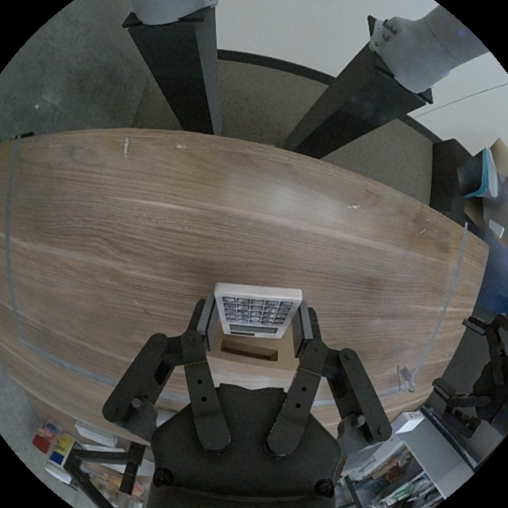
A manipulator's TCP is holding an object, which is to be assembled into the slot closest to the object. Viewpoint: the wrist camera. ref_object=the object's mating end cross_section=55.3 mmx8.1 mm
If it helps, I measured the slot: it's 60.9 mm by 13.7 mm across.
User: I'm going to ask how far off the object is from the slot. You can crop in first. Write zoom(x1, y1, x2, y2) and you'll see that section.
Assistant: zoom(170, 240, 360, 430)
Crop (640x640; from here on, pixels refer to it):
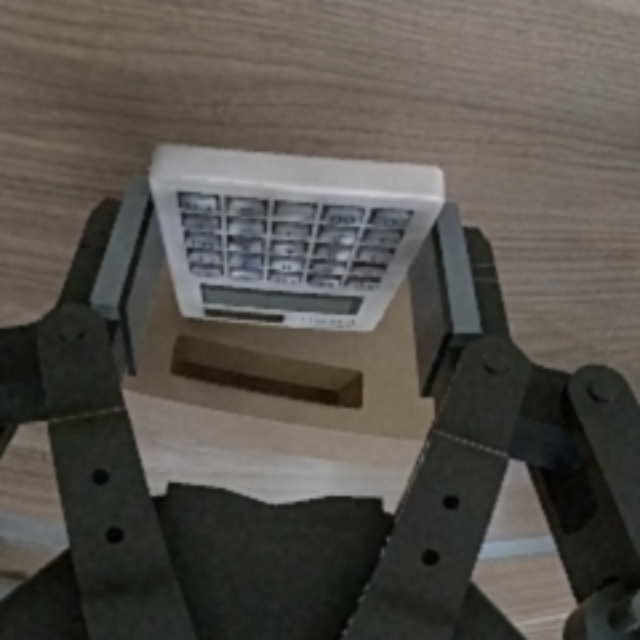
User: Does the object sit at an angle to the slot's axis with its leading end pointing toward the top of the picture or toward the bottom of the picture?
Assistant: up
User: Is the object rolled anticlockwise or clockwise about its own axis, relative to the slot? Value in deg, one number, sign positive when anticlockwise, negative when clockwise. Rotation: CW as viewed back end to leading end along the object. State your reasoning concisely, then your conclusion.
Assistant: Across its leading end, its midline runs from (183, 304) to (372, 320)
Matched to the slot, that would run from (184, 301) to (372, 323)
So it's rolled about 2° anticlockwise
=> 2
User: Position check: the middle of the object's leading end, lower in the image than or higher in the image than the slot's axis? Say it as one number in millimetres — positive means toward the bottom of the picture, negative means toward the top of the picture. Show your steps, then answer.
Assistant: Leading end at (278, 313), slot at (270, 374)
Gap along the axis ≈ 20.0 mm
Pushed straight in, it lands at (257, 338)
Its miss has a component of 34.6 px toward the top of the picture
Scale that way ≈ 2.97 px/mm
Offset = 34.6 / 2.97 = 11.6 mm
=> -11.6
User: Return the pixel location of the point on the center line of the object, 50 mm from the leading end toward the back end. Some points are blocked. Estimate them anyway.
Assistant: (287, 249)
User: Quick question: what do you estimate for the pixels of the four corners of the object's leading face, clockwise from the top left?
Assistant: (185, 292), (372, 307), (371, 332), (181, 317)
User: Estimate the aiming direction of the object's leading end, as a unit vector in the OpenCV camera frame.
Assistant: [-0.05, 0.62, 0.79]
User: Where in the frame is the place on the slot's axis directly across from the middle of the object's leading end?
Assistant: (292, 352)
